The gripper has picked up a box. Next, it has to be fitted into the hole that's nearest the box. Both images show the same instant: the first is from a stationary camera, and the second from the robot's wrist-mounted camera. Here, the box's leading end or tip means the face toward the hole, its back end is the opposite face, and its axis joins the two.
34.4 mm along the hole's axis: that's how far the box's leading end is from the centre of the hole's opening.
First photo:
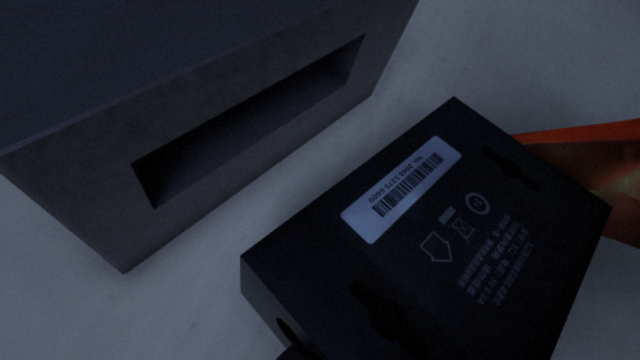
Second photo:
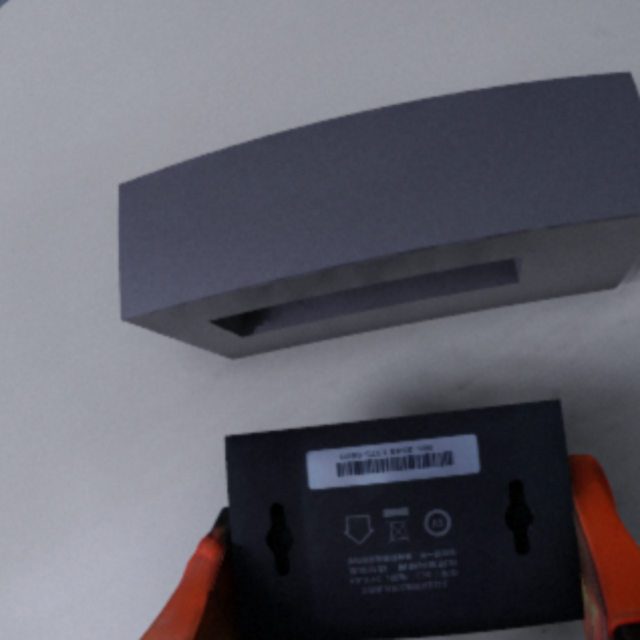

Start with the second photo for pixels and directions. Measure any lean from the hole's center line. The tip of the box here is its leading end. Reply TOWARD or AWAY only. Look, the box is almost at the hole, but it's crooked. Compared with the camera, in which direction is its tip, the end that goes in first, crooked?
AWAY

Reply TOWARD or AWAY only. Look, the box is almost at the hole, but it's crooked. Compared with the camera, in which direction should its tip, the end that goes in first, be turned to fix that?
TOWARD

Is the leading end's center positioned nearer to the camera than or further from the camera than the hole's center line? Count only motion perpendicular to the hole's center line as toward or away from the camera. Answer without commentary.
Nearer

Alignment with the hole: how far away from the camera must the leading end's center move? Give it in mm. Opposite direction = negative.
2.7

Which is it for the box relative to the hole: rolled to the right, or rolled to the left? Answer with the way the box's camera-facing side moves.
Right

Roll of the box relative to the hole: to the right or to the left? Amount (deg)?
Right, 3°

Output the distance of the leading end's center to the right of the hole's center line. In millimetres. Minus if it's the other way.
1.6

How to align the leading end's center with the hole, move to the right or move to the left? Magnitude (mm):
Left, 1.6 mm
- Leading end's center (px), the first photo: (361,180)
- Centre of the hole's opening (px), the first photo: (271,111)
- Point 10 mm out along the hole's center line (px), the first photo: (294,133)
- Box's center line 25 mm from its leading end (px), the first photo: (433,245)
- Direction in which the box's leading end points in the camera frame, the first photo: [-0.69, -0.65, 0.31]
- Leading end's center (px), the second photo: (392,424)
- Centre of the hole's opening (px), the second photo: (367,298)
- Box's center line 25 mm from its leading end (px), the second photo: (402,523)
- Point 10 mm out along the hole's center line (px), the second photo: (372,334)
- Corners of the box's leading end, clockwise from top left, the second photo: (224,435), (560,398), (547,414), (255,445)
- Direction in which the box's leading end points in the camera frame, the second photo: [-0.10, -0.98, 0.17]
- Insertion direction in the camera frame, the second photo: [-0.16, -0.98, 0.08]
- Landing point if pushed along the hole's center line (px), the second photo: (372,295)
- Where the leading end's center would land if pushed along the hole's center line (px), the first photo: (277,103)

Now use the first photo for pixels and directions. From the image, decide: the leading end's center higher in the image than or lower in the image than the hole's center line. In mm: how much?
Higher, 3.0 mm

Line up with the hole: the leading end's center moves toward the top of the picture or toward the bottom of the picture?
Down
